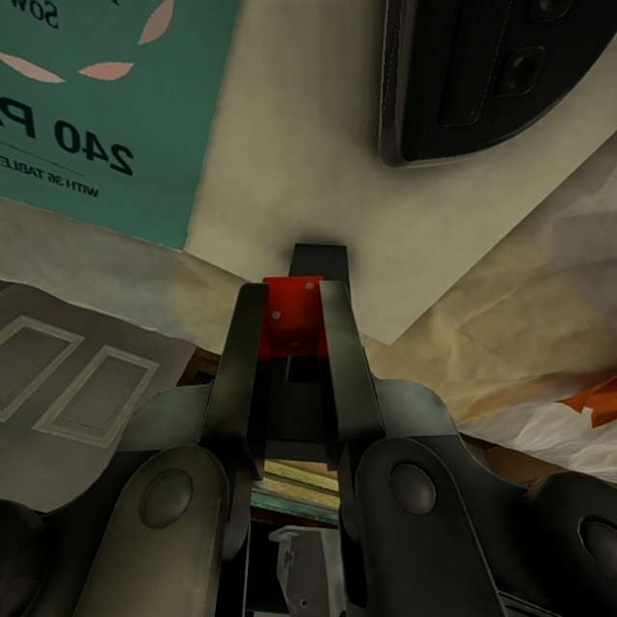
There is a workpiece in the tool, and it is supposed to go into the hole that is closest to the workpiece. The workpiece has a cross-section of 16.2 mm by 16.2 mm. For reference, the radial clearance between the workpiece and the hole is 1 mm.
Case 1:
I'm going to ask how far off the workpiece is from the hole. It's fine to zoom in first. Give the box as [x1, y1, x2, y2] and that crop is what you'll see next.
[170, 230, 380, 440]
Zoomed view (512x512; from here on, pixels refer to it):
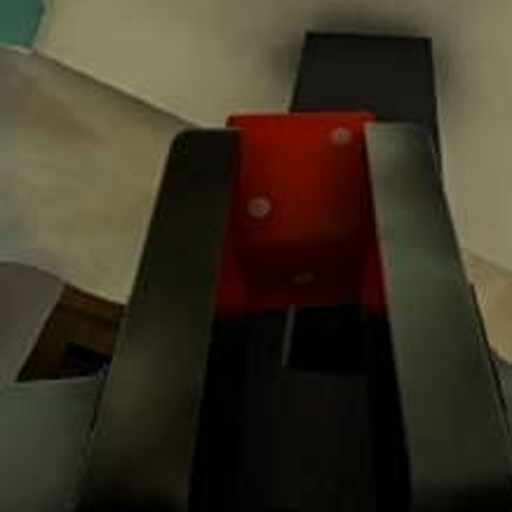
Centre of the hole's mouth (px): [349, 318]
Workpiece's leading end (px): [303, 247]
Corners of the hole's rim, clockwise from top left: [294, 266], [410, 274], [412, 378], [278, 368]
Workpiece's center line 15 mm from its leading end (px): [301, 176]
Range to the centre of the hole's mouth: 9.3 cm
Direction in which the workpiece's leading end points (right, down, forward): [-0.03, 0.55, 0.83]
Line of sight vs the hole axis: 37 deg
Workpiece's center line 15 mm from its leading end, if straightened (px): [301, 150]
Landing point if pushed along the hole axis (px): [306, 339]
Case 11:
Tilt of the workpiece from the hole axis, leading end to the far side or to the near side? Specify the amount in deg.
Far side, 14 deg
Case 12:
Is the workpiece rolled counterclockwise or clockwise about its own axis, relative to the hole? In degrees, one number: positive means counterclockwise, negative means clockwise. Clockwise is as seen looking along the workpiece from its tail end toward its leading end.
7
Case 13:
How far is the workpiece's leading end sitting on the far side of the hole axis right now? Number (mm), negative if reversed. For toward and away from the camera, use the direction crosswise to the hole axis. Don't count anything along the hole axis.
-3.7
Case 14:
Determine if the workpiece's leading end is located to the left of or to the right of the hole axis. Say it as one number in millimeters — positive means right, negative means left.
-6.2
